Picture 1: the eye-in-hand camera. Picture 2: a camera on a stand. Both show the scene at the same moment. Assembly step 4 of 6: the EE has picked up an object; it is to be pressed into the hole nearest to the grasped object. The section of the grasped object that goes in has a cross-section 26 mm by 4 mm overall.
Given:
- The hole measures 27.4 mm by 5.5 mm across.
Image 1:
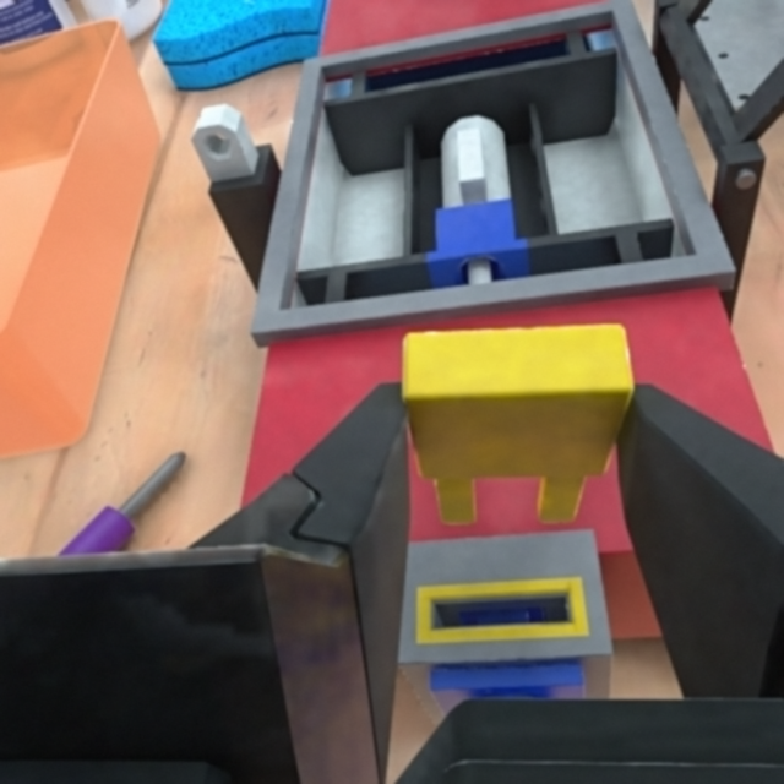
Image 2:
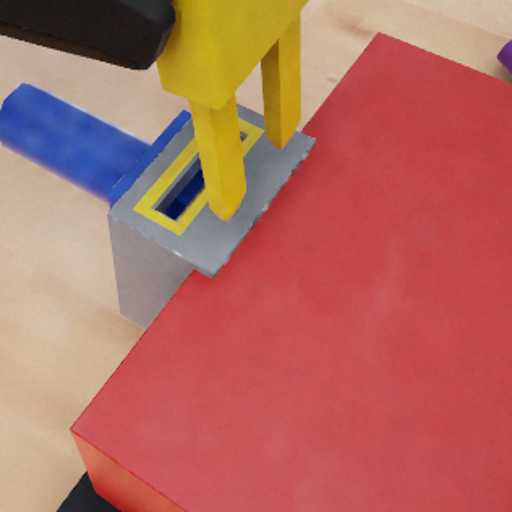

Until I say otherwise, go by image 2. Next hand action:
Swing the object's upper end 10° right, pivoting on its leading end. Shift the object 11.6 mm left and 9.5 mm away from the camera. Then slide it straight in.
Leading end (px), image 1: x=506, y=519
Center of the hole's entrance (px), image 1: x=499, y=610
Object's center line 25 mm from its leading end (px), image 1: x=508, y=469
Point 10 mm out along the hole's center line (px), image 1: x=494, y=590
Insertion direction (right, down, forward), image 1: [0.21, 0.61, 0.76]
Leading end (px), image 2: x=257, y=176
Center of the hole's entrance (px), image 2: x=200, y=168
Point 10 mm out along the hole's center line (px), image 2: x=202, y=136
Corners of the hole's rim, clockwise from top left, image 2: x=222, y=121, x=247, y=133, x=176, y=220, x=150, y=206
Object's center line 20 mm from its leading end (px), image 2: x=250, y=99
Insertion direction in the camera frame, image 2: [0.05, 0.47, 0.88]
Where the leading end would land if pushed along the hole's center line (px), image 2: x=251, y=209
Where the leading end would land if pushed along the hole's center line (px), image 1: x=510, y=543
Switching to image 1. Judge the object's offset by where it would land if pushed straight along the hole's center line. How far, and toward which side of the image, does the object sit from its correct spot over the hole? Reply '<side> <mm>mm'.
right 5.2mm
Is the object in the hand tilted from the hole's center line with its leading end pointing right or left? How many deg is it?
4° left
